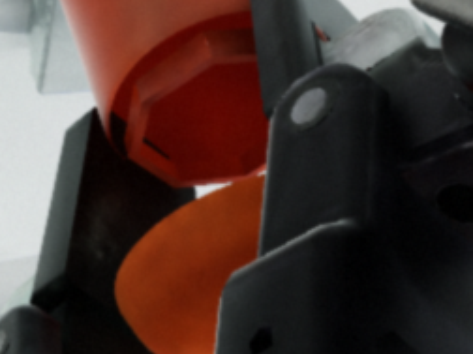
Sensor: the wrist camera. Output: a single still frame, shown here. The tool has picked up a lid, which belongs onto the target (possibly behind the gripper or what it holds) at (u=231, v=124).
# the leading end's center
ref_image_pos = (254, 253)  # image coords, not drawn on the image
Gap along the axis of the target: 22.3 mm
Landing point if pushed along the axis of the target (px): (208, 118)
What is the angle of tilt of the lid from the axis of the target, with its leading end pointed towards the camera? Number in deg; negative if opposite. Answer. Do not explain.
1
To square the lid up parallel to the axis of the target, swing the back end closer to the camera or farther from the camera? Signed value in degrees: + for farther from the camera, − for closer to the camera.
-1
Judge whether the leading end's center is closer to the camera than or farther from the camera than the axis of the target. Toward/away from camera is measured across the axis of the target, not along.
Closer
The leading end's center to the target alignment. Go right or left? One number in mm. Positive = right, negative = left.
2.7
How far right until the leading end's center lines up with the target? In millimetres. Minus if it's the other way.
2.7
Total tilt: 1°
